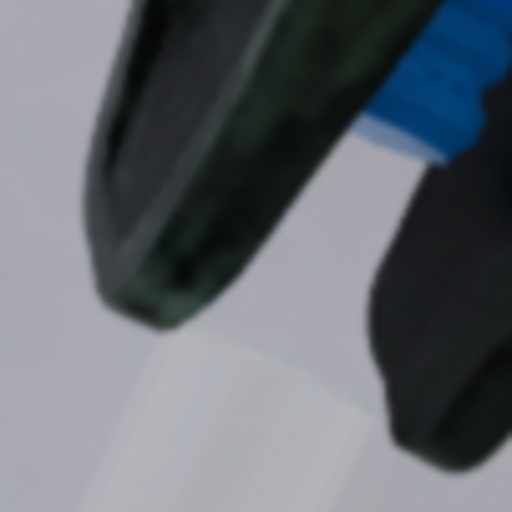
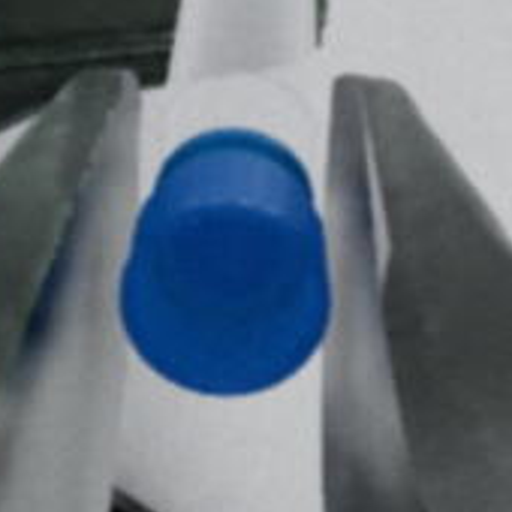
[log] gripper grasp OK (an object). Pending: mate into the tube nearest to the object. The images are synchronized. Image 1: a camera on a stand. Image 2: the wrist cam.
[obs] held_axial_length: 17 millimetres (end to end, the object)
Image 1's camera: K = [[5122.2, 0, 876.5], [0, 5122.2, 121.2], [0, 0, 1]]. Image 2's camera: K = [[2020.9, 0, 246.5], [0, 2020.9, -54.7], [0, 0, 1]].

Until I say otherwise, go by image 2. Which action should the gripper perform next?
Tilt the object's rear end 4° away from the viewer, pivoting on its leading end. Shift the object 3 mm away from the viewer. Then guide it straight in.
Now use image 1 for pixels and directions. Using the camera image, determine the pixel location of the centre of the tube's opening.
(275, 361)
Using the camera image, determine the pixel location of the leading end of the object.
(368, 128)
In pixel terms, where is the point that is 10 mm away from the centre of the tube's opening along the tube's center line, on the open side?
(356, 189)
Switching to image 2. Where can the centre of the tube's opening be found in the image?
(236, 143)
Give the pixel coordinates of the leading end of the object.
(233, 194)
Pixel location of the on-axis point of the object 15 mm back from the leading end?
(225, 289)
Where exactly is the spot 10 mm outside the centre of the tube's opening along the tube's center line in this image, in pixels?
(231, 205)
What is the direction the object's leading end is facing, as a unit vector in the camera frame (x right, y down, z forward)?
[0.03, -0.27, 0.96]
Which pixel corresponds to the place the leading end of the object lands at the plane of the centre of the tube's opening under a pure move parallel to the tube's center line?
(240, 112)
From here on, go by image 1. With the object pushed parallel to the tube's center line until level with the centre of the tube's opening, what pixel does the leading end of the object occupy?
(261, 356)
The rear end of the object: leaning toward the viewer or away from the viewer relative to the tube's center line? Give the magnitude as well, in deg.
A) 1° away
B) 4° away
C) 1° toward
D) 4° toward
B
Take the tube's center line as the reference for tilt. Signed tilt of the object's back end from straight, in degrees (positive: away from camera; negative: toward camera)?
+4°
